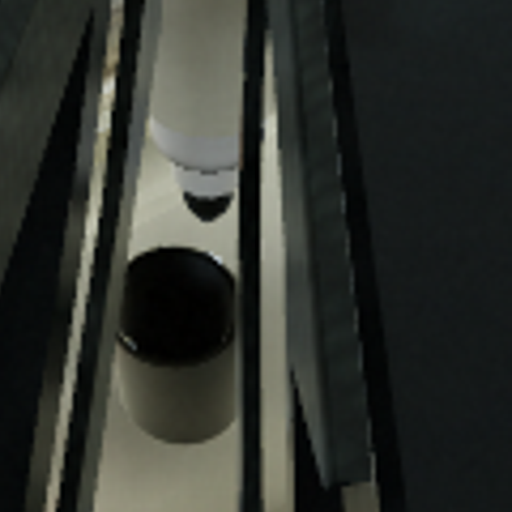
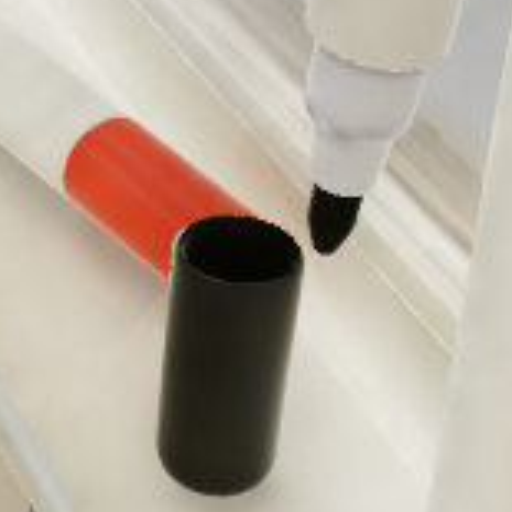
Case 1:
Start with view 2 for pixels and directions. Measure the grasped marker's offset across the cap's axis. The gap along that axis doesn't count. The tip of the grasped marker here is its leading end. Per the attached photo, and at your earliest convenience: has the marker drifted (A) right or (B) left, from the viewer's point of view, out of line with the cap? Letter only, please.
A

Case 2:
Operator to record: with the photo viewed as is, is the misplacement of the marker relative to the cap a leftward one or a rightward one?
Rightward

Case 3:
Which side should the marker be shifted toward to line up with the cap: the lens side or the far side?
the far side

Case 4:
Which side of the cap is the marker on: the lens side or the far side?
the lens side

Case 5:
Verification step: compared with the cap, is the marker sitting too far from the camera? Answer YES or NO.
NO

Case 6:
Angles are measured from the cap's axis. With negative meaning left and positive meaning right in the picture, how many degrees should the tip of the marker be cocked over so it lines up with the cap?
6°
